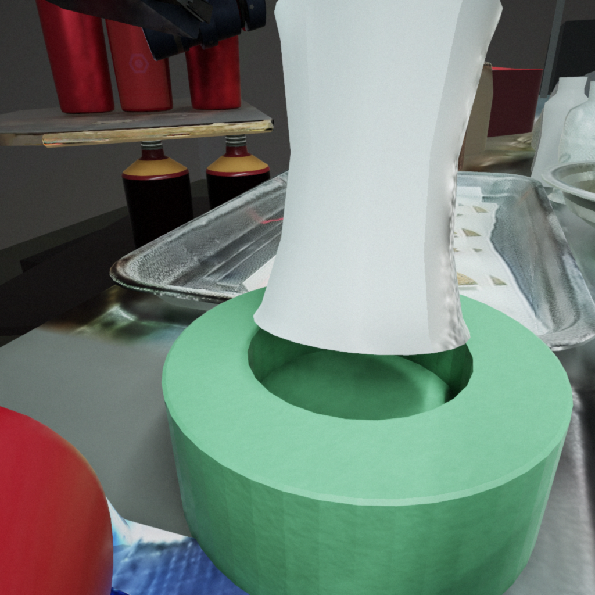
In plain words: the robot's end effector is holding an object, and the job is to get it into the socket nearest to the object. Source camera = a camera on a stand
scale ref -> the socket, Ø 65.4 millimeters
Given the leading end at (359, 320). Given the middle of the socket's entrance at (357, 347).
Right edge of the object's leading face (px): (468, 329)
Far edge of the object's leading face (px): (359, 298)
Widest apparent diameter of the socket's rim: 226 px
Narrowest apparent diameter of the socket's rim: 118 px
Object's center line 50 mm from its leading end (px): (374, 140)
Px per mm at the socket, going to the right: 3.4
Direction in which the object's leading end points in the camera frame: [-0.05, 0.98, 0.21]
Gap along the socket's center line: 9 mm
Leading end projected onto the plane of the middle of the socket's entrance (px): (357, 347)
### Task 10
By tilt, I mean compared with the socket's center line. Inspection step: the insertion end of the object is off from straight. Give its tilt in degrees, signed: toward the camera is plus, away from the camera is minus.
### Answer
13.5°
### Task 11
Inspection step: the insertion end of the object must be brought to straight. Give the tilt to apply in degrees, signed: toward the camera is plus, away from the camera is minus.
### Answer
-13.5°
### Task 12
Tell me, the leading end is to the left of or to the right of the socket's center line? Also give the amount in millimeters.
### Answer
0 mm
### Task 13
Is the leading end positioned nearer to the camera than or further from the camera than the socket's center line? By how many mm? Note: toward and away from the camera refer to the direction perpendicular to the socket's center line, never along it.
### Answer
0 mm
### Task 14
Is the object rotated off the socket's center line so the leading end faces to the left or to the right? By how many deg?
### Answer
Left, 2.4°
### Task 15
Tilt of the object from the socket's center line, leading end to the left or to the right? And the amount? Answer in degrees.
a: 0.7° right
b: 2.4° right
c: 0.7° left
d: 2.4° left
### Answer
d
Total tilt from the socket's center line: 13.7°
